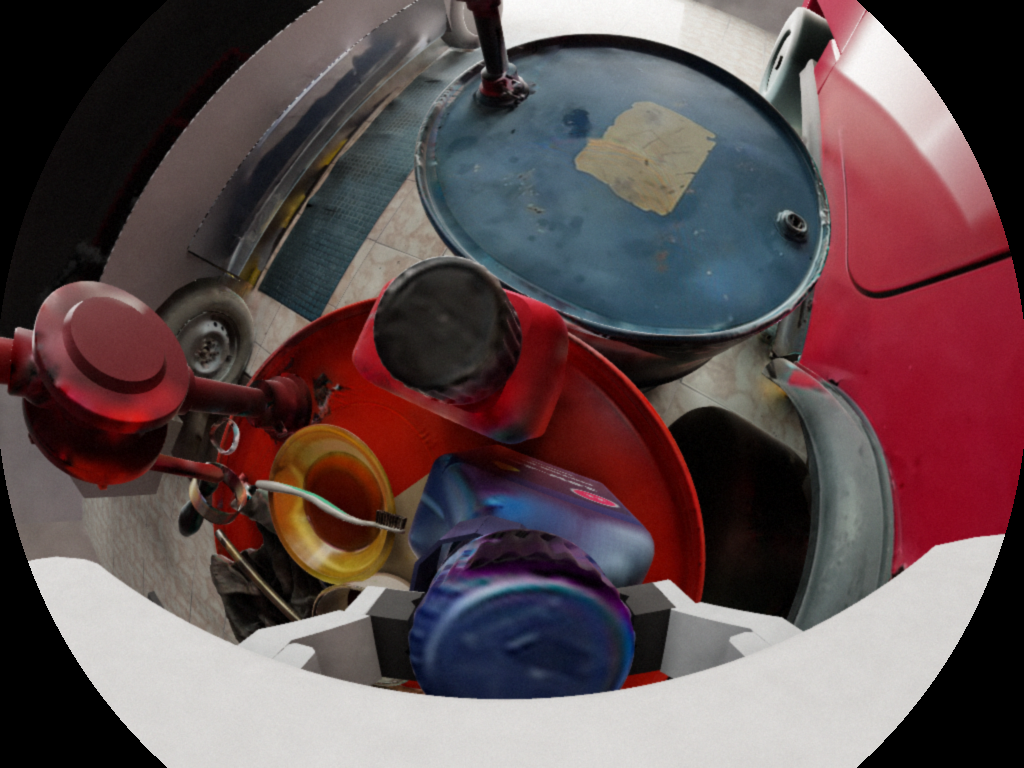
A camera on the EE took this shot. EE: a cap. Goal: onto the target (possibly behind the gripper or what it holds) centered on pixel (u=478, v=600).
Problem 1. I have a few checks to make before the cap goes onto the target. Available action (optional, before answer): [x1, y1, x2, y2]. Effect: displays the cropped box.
[420, 308, 880, 768]
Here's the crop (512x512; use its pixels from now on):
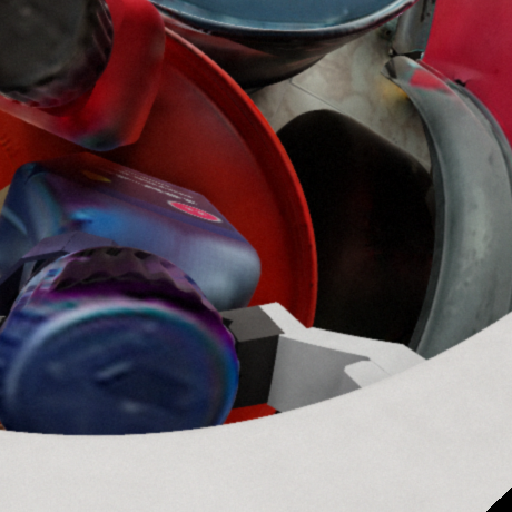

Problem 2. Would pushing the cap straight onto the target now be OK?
No. Swing the cap's rear end 4° left and 10° to the far side, pivoting on its leading end. Shift the cap 12.1 mm left and 4.2 mm to the far side. Then guide it straight on.
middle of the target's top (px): [64, 326]
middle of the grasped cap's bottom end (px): [111, 343]
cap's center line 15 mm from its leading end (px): [113, 368]
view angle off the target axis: 30°
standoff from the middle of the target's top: 8.6 mm
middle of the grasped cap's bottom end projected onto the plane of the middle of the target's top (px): [114, 327]
